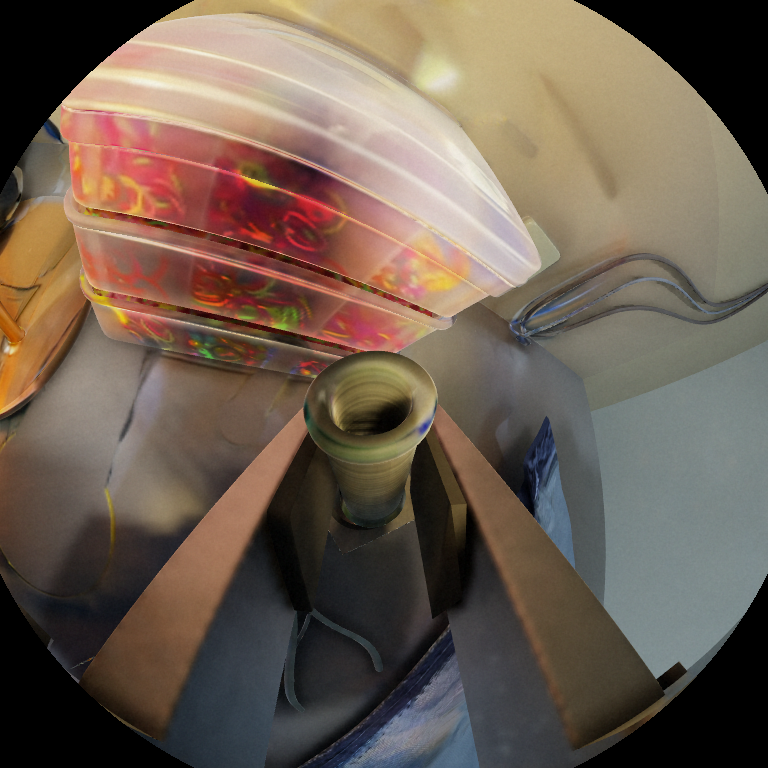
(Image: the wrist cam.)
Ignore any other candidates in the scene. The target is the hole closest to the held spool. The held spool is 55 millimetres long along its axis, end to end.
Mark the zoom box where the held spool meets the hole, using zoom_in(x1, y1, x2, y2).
zoom_in(190, 340, 540, 690)
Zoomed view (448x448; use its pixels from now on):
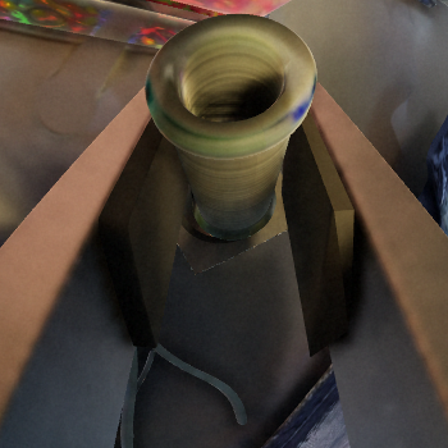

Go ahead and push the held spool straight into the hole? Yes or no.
No. Swing the held spool's back end 3.7 deg right and 21.4 deg down in the image, pivoting on its leading end. Shift the held spool 2.8 mm left and 0.6 mm down in the image. Then push it straight in.
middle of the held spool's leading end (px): x=234, y=201
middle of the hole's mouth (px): x=222, y=199
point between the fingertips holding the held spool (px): x=233, y=140
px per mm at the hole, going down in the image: 3.7
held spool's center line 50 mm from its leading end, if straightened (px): x=249, y=261
